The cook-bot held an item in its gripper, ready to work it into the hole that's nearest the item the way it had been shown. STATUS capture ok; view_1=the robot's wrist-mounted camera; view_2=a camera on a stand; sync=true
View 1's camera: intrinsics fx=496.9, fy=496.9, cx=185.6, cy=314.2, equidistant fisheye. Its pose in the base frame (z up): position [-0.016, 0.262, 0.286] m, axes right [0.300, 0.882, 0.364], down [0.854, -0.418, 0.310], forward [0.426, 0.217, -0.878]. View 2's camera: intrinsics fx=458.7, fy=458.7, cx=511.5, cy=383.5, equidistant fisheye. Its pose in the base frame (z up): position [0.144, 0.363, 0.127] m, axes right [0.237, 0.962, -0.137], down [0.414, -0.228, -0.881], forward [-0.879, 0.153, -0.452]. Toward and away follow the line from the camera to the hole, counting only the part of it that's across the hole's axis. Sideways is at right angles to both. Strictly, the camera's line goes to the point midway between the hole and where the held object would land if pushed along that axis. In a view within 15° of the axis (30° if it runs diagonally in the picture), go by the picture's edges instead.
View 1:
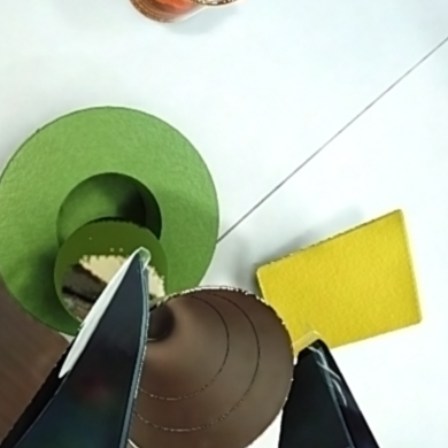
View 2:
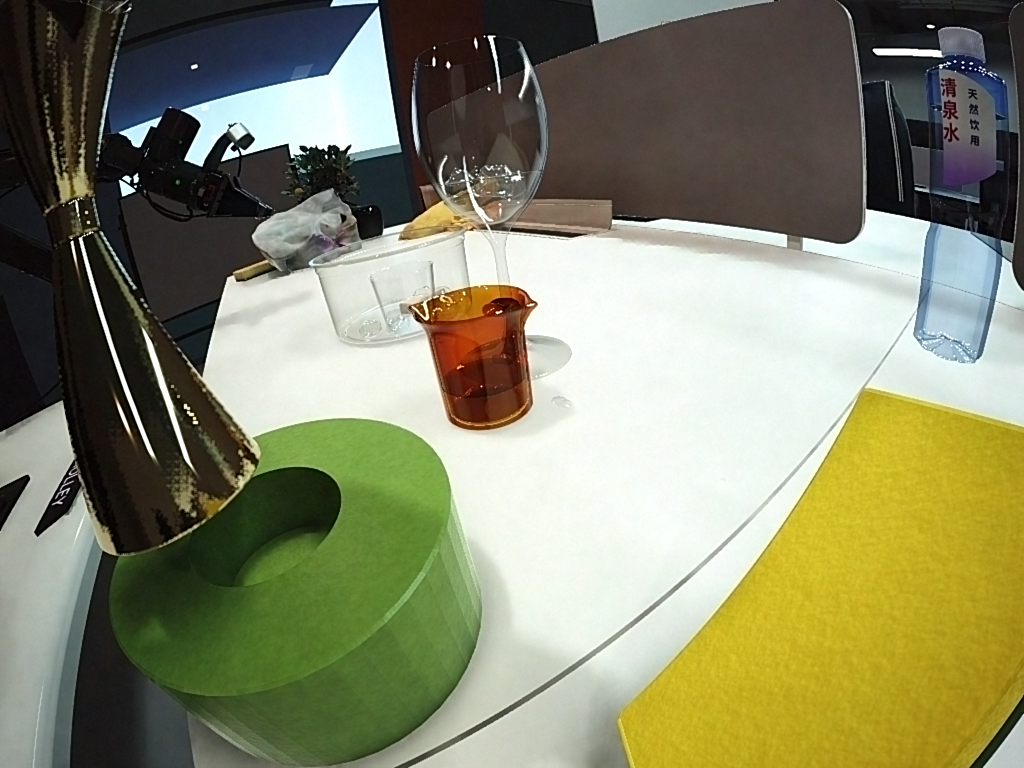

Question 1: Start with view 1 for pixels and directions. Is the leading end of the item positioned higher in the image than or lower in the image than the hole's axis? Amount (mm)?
17.6 mm lower

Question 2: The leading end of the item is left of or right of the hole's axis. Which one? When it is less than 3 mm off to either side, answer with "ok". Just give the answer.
Left

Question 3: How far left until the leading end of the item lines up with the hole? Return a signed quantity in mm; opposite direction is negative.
-5.7

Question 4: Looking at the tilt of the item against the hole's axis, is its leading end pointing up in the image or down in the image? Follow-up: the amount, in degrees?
3° down

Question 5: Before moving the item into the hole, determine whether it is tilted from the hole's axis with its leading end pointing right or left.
Right

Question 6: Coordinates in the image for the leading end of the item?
(111, 274)

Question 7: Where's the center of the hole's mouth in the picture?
(110, 226)

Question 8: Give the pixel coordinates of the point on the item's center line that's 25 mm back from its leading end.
(122, 286)

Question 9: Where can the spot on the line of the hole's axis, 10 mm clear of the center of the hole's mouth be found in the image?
(114, 229)

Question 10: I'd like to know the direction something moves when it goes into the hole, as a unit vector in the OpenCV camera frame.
[-0.36, -0.31, 0.88]

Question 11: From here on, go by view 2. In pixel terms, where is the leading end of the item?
(175, 490)

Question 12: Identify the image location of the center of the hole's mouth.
(260, 519)

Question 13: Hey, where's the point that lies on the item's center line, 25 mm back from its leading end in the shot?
(132, 403)

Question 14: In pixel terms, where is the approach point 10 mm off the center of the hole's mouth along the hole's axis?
(246, 494)

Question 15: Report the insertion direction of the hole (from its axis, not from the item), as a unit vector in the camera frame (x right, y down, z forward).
[0.14, 0.88, 0.45]

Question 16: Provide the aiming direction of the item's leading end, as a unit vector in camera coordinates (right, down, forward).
[0.19, 0.90, 0.40]

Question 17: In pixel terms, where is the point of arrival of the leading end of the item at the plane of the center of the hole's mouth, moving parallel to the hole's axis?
(219, 559)

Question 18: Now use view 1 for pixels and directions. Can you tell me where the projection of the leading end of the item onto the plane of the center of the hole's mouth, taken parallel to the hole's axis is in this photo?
(100, 262)
